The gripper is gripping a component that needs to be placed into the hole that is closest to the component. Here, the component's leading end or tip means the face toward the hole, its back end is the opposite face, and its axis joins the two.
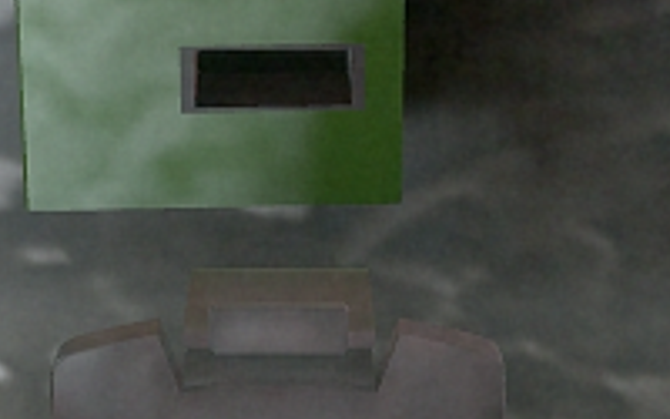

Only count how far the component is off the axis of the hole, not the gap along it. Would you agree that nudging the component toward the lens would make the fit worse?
No
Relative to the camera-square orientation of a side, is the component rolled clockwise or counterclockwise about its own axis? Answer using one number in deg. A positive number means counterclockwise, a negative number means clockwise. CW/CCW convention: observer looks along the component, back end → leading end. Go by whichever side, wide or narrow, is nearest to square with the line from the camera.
0.5
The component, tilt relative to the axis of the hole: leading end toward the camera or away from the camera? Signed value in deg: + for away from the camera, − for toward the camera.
0.9
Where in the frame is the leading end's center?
(280, 277)
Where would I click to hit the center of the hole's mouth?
(273, 78)
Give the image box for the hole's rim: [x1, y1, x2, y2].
[193, 48, 351, 107]
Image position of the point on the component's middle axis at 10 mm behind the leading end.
(278, 370)
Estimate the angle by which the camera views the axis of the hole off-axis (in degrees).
23.3
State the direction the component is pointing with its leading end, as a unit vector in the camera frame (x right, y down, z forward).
[-0.02, -0.23, 0.97]
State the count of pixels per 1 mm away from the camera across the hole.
12.8
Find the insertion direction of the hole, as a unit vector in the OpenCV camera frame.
[-0.03, -0.24, 0.97]
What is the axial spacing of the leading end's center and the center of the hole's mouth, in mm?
23.0
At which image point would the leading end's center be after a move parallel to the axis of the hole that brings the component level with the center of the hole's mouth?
(277, 114)
